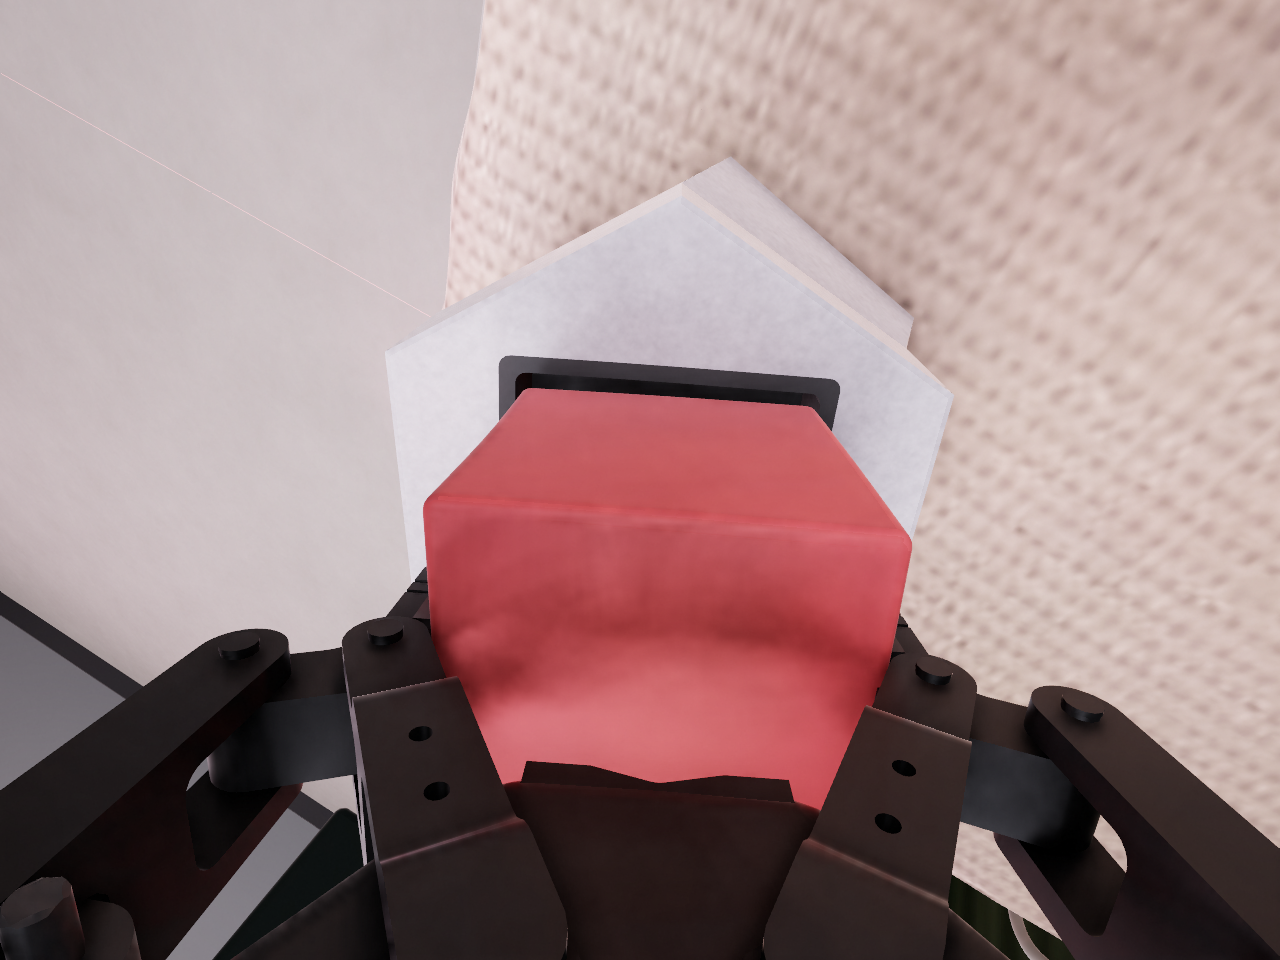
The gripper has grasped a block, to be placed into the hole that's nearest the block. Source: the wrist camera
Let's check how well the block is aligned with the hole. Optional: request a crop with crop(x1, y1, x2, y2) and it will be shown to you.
crop(410, 170, 1040, 800)
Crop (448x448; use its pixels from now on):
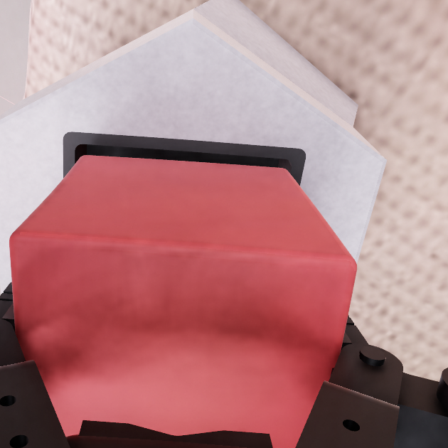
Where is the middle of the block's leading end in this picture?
(175, 255)
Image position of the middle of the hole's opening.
(174, 246)
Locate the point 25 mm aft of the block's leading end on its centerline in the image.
(174, 289)
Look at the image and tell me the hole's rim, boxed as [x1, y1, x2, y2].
[72, 142, 293, 332]
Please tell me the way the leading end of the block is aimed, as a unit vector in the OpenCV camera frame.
[0.04, -0.36, 0.93]
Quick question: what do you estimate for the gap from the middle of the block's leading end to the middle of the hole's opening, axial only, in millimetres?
9.5
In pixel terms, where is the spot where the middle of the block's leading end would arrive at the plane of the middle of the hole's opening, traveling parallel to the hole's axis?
(176, 242)
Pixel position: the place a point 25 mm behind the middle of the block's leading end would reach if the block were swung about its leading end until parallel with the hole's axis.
(173, 296)
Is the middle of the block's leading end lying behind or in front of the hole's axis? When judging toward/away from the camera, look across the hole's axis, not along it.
in front
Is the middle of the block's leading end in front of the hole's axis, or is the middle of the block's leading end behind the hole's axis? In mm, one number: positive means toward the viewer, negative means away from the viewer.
+1.8
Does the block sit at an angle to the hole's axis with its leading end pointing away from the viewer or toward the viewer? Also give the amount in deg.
6.2° away
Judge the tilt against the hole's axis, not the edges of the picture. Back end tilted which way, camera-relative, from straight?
Toward the camera.
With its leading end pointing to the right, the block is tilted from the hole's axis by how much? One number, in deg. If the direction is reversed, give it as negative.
-0.8
